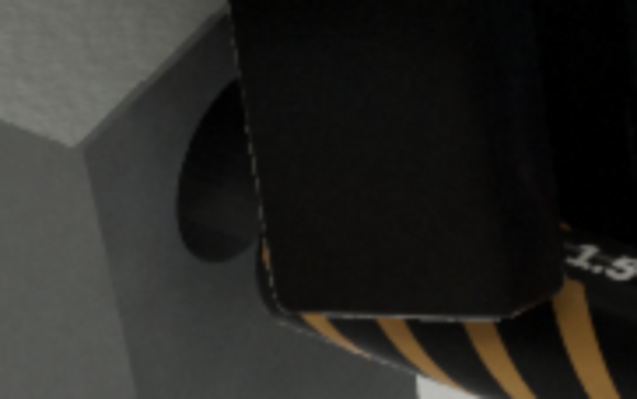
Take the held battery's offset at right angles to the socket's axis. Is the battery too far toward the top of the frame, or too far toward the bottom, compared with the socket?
Too far toward the bottom
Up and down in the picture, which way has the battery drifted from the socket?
Down
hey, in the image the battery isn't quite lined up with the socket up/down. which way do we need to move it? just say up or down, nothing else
up
